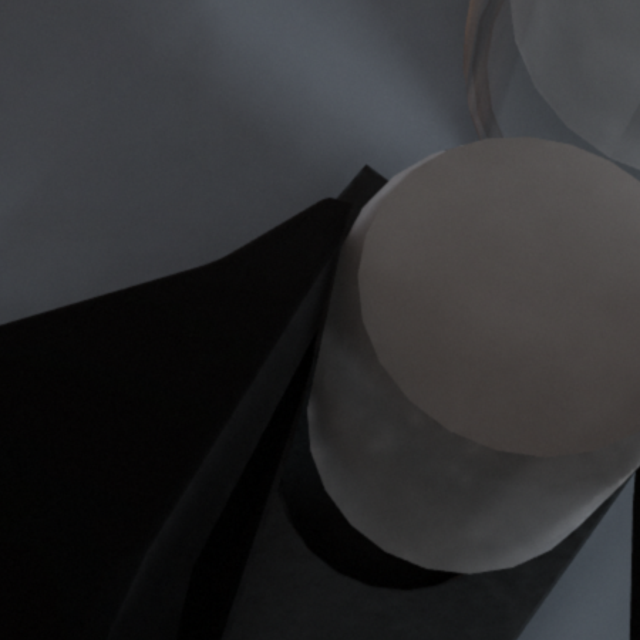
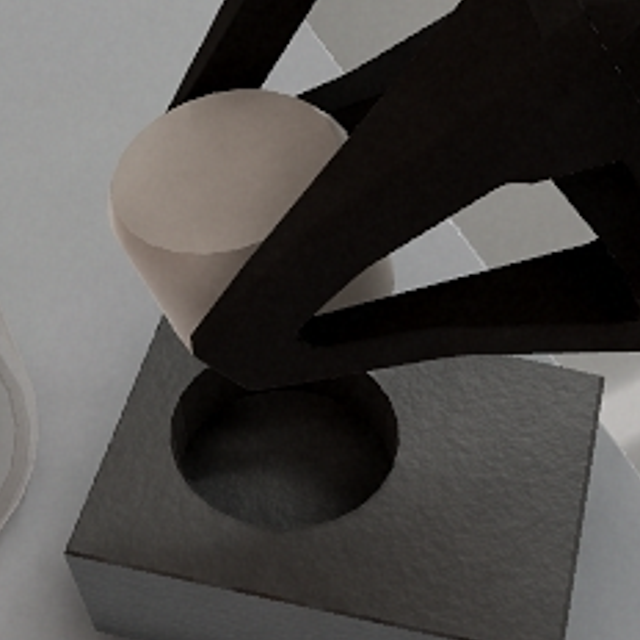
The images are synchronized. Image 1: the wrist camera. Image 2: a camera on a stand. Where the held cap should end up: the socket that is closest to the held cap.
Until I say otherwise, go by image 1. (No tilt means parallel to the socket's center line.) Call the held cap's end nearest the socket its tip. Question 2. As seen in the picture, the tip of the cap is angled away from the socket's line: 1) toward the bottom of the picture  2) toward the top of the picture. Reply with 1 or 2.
1
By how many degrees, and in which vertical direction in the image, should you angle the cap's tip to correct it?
13° up
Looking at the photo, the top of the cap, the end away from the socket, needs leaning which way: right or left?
left
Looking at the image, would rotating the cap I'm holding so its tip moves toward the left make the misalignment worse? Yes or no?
Yes
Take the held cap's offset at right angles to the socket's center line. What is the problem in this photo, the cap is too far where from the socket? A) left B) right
B
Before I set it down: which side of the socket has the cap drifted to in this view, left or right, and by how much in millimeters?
Right, 4 millimeters
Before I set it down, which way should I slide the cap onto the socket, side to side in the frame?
Left
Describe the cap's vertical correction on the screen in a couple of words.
Move it up
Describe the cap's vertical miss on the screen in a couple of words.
Too far down
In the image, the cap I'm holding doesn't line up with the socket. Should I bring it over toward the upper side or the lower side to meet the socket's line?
upper
